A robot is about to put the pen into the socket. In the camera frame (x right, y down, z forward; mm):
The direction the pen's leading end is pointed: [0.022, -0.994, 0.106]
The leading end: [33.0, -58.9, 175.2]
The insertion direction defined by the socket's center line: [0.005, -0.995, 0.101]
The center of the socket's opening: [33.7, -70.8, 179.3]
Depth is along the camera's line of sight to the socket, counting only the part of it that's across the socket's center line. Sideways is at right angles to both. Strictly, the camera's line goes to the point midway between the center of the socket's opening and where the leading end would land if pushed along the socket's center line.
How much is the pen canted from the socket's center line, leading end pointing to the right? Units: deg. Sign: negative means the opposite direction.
1

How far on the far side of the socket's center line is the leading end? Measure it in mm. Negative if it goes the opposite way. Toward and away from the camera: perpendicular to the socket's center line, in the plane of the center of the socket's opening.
-3.0

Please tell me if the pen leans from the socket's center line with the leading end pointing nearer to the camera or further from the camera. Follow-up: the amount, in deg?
0 degrees
